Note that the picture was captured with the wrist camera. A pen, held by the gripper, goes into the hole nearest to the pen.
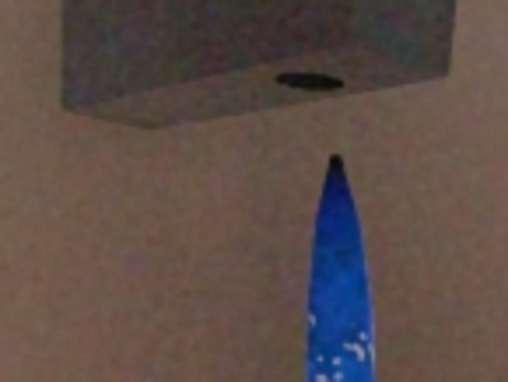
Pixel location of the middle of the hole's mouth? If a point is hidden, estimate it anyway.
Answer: (309, 81)
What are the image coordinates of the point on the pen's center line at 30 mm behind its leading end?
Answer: (339, 356)
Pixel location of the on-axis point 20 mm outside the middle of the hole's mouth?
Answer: (300, 228)
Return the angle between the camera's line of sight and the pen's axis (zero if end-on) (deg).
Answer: 81.4°
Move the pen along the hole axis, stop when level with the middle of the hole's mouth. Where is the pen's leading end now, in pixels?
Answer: (339, 93)
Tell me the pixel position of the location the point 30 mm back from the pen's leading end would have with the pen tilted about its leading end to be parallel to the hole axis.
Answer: (321, 356)
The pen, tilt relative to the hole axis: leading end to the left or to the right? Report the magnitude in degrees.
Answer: left, 5.5°
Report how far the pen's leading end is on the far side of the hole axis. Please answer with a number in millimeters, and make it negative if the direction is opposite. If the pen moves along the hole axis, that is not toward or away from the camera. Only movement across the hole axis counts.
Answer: 5.6
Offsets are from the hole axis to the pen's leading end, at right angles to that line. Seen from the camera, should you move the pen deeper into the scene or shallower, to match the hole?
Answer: Shallower
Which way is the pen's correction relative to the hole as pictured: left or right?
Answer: Left
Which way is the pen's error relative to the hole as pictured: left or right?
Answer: Right
